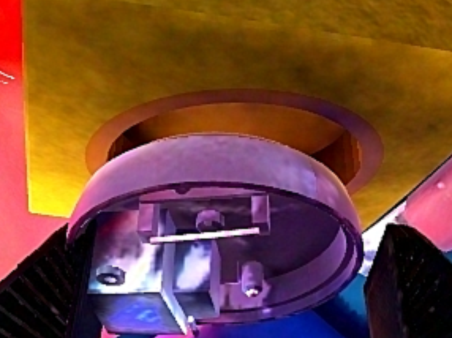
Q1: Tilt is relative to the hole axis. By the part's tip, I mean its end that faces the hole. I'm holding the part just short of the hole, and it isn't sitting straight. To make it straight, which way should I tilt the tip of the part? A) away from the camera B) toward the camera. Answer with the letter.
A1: B
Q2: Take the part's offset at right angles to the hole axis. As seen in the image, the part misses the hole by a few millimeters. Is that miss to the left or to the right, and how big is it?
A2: To the left, 4.6 mm
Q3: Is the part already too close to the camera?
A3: Yes
